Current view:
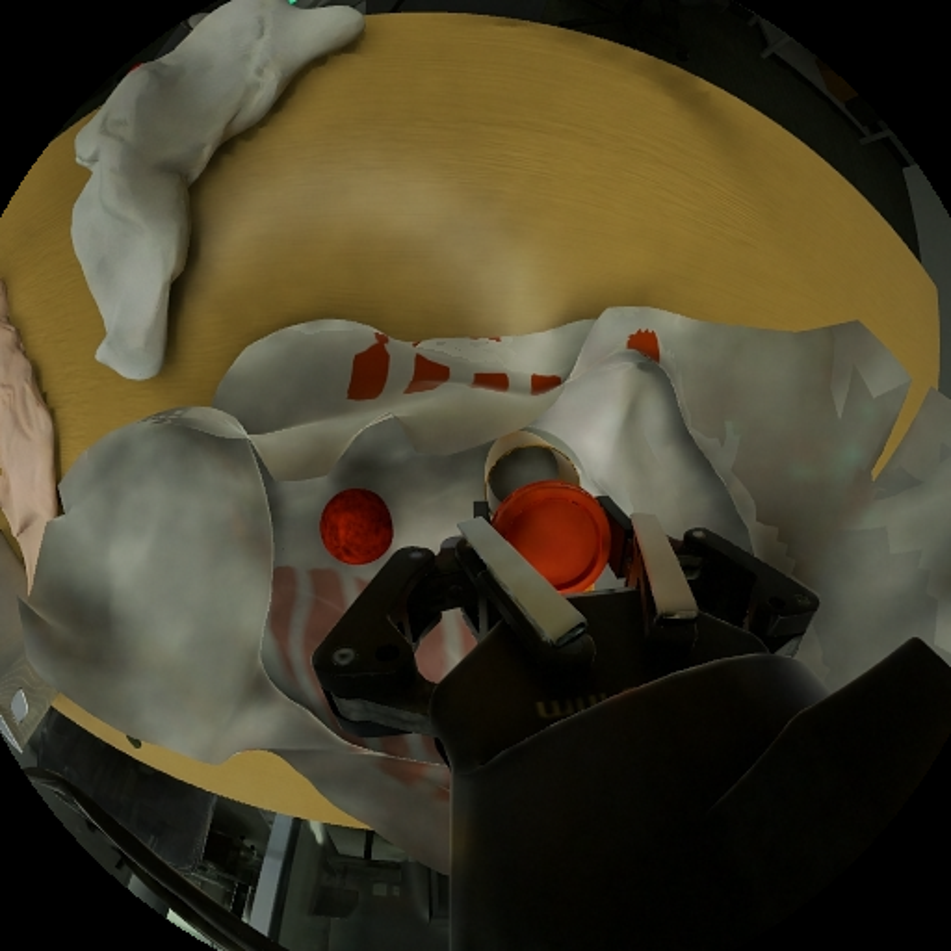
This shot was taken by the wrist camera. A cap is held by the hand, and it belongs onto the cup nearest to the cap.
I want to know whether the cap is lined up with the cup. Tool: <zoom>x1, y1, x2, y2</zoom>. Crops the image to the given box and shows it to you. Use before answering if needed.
<zoom>420, 390, 640, 610</zoom>
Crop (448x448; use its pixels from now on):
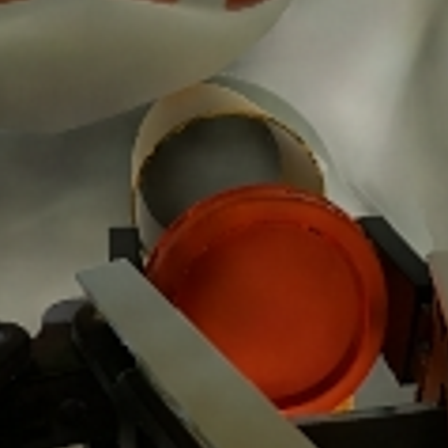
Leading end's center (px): (263, 309)
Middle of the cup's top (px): (231, 208)
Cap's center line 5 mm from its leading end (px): (269, 317)
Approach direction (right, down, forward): [-0.08, -0.27, 0.96]
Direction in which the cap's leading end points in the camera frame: [-0.04, -0.14, 0.99]
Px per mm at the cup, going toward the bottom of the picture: 4.2
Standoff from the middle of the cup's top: 2.23 cm
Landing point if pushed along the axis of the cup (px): (238, 268)
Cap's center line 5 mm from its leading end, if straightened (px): (269, 320)
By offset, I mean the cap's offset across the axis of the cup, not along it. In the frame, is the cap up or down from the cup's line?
It's down from the line in the frame.
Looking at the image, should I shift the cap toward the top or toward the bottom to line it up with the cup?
Shift it toward the top of the image.
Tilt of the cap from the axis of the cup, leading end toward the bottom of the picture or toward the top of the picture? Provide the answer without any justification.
Down
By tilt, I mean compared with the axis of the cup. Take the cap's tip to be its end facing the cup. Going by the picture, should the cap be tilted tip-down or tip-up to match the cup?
tip-up
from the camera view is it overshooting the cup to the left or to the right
to the right
